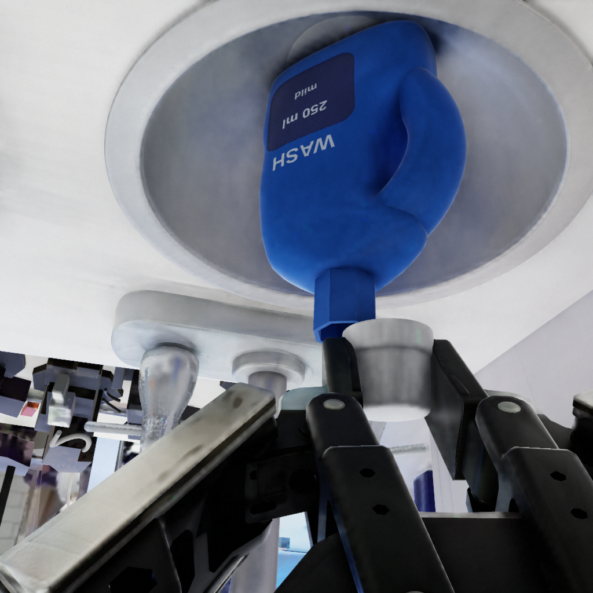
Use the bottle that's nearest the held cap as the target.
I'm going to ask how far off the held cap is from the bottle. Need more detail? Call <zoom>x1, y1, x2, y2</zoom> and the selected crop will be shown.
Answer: <zoom>270, 150, 540, 420</zoom>
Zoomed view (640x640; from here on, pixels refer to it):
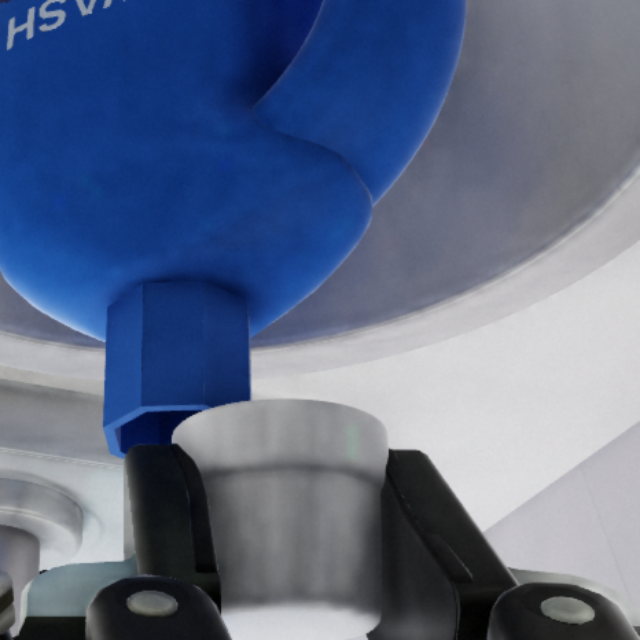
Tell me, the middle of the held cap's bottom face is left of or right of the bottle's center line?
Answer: right
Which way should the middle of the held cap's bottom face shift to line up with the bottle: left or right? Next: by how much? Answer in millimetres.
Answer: left, 12.3 mm
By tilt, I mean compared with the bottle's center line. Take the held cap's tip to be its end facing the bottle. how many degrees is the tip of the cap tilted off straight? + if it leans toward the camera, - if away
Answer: +7°
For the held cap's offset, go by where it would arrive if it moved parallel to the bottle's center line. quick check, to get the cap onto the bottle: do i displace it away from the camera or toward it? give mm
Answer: away from the camera, 12.6 mm
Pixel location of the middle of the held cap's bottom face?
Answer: (278, 435)
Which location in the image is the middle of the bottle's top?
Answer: (179, 439)
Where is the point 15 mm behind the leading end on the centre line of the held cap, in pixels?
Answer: (282, 558)
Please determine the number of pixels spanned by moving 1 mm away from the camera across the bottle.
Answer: 3.5
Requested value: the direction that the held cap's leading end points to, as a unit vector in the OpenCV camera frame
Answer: [0.03, -0.92, 0.39]
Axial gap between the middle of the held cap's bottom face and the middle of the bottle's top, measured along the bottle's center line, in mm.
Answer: 5.9 mm
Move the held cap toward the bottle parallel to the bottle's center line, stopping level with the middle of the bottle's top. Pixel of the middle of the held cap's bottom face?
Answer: (276, 391)
